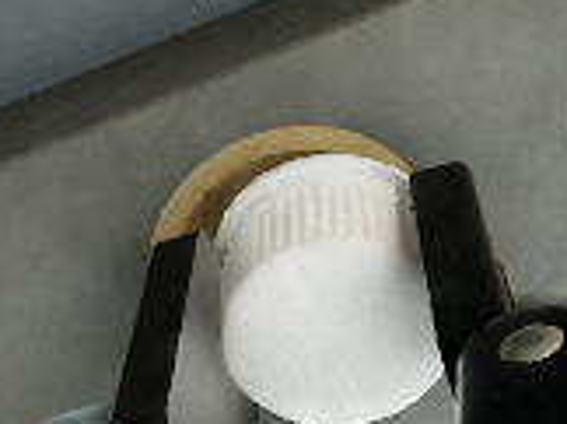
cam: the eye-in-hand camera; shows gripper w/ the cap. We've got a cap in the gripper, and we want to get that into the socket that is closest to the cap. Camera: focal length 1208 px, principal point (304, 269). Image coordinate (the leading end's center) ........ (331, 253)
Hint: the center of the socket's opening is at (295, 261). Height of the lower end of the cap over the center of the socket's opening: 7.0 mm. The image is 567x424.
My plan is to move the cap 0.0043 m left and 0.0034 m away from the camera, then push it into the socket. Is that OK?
No. Tilt the cap's tail end 11° right and 2° towards the camera, pivoting on its leading end. Then make that move, and slide it straight in.
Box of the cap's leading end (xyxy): [214, 152, 448, 344]
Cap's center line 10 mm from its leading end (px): (335, 306)
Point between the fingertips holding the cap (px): (335, 274)
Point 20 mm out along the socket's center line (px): (330, 351)
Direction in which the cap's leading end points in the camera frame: [-0.03, -0.59, 0.81]
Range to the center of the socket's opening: 14.9 cm
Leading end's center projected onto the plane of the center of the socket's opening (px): (319, 225)
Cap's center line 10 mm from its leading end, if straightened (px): (350, 298)
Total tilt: 11°
